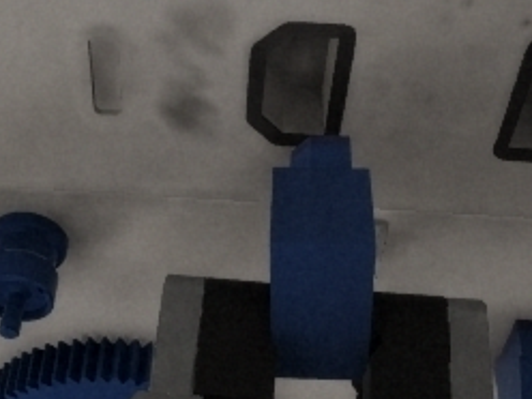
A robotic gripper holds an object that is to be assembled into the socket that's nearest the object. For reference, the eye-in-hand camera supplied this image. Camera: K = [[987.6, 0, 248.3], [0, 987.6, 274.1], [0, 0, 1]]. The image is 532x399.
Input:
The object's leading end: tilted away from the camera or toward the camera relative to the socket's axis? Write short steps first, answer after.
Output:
If it were straight, the object would be seen about 46° from end-on
It's seen about 33° from end-on
Its back end leans 46 - 33 = 13° toward the camera, so its leading end points away from the camera
So: Away
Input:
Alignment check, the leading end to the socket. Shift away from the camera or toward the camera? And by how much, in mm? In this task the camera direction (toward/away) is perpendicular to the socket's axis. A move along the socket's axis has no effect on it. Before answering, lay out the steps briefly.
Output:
Leading end at (319, 190), socket at (297, 88)
Gap along the axis ≈ 14.5 mm
Pushed straight in, it lands at (317, 120)
Its miss has a component of 32.4 px away from the camera
Scale that way ≈ 5.2 px/mm
Offset = 32.4 / 5.2 = 6.2 mm
So: Toward, 6.2 mm
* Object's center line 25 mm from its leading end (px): (319, 305)
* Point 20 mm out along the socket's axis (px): (298, 188)
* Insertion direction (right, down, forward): [0.03, -0.78, 0.63]
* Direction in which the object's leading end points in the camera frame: [0.05, -0.62, 0.79]
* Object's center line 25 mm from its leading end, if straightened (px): (322, 336)
